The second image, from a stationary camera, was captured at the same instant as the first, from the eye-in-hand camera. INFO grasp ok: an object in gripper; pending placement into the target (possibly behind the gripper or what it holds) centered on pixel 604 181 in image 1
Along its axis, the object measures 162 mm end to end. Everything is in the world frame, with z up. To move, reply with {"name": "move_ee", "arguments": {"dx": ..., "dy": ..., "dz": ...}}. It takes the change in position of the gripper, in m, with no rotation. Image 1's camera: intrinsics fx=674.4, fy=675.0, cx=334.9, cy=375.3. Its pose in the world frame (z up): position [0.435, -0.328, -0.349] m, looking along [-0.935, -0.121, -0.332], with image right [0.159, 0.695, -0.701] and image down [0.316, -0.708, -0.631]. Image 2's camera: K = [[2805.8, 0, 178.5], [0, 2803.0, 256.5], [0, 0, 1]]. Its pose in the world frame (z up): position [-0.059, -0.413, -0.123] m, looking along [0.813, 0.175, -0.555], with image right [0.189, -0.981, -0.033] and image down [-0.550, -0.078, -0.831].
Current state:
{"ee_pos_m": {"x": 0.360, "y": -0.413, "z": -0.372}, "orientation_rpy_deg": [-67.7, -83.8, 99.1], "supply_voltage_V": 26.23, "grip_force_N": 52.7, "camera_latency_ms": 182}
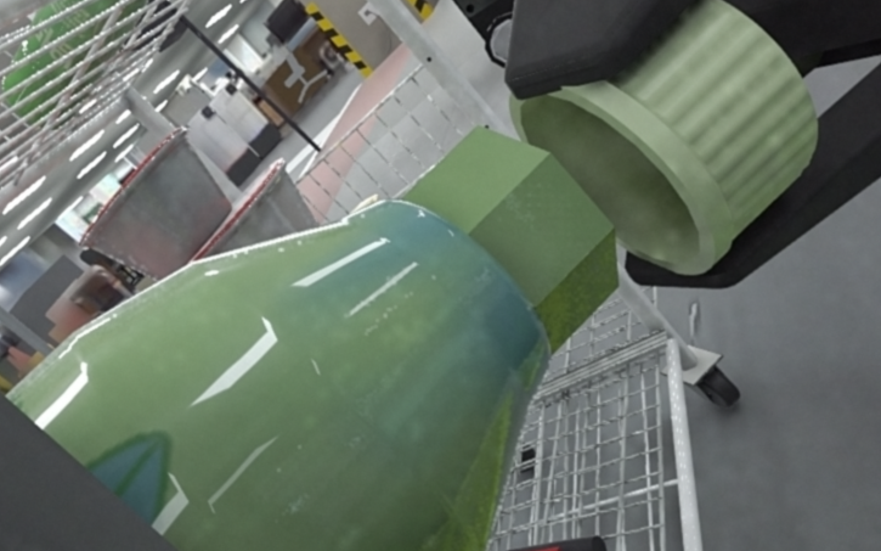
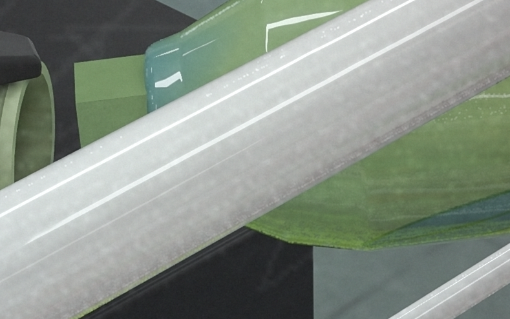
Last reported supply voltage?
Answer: 26.23 V
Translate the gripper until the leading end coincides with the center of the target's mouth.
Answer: {"name": "move_ee", "arguments": {"dx": 0.000, "dy": 0.010, "dz": -0.004}}
